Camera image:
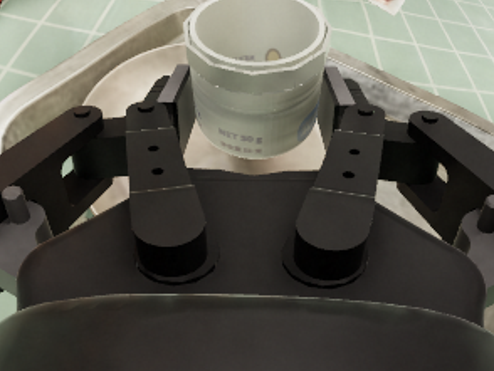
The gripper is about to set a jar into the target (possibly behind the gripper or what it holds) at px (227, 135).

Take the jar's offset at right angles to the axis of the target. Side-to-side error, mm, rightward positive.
10 mm
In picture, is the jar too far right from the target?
Yes
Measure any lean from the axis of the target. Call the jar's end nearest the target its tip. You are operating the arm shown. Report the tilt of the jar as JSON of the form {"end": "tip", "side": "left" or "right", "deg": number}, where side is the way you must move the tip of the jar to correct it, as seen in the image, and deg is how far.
{"end": "tip", "side": "left", "deg": 9.9}
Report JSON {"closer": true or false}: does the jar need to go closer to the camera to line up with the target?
{"closer": false}
